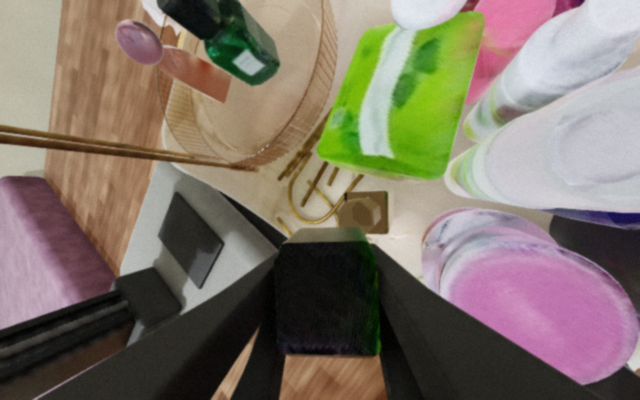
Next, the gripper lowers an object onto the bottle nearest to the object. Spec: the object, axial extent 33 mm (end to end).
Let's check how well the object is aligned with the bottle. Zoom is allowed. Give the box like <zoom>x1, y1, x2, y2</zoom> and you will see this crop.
<zoom>220, 170, 390, 340</zoom>
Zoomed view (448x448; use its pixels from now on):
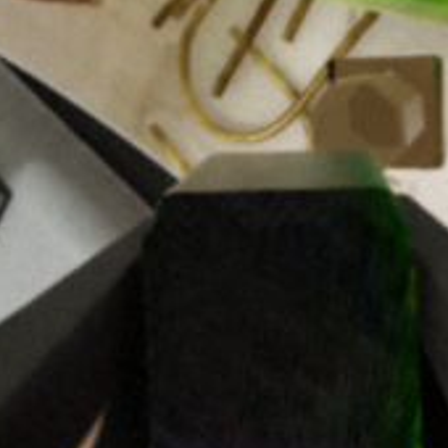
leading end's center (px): (291, 247)
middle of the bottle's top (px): (355, 127)
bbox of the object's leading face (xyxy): [202, 148, 381, 343]
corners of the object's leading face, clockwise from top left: (202, 153), (373, 148), (381, 343), (210, 343)
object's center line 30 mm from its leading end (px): (281, 339)
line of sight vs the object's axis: 18°
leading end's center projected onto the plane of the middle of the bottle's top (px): (351, 188)

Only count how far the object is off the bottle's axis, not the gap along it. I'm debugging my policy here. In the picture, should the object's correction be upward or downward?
Upward

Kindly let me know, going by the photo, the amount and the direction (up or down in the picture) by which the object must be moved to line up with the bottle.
Up, 14.1 mm

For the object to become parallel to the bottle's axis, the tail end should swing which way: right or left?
left

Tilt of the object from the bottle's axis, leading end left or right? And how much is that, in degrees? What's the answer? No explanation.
left, 19°

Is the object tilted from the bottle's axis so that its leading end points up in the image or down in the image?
down

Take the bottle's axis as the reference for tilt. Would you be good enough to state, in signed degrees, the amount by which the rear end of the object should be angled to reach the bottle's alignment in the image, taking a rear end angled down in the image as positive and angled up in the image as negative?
+3°
